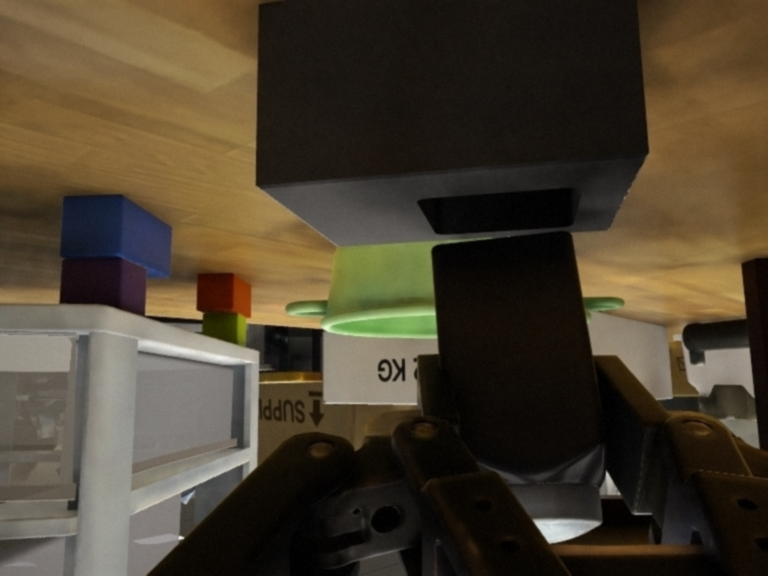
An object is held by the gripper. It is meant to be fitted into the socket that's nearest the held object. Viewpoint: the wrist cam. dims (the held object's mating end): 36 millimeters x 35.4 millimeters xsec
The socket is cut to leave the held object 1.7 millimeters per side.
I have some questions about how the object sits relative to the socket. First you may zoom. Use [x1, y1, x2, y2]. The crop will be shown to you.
[298, 106, 768, 576]
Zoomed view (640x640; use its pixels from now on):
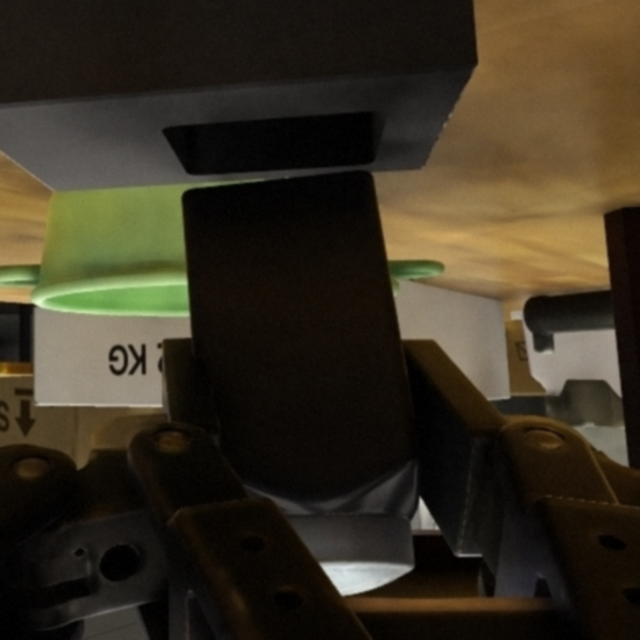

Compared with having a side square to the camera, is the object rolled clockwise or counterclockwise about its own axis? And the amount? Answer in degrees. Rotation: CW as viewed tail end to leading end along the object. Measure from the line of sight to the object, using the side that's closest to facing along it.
1° counterclockwise

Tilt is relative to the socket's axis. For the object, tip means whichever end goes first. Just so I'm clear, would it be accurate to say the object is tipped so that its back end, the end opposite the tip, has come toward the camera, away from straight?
Yes

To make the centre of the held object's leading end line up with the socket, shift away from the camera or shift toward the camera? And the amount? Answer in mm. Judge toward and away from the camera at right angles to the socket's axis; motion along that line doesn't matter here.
8.8 mm toward

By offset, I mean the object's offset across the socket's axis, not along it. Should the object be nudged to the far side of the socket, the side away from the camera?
No

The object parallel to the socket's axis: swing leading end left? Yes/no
No

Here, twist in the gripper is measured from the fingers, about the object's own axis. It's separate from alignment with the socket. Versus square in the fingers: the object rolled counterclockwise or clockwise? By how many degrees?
11° counterclockwise

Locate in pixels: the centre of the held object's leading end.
(279, 218)

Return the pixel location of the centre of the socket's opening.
(275, 147)

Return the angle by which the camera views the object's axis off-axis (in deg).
65

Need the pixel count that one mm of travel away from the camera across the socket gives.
1.3

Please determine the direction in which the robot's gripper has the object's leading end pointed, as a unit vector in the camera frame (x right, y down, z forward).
[-0.01, -0.91, 0.40]

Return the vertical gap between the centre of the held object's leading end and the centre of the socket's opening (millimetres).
12.4

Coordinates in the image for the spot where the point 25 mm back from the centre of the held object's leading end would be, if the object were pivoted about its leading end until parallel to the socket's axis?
(284, 342)

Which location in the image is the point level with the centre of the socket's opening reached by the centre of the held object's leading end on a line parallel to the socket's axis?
(276, 158)

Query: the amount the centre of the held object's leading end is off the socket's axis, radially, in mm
8.8
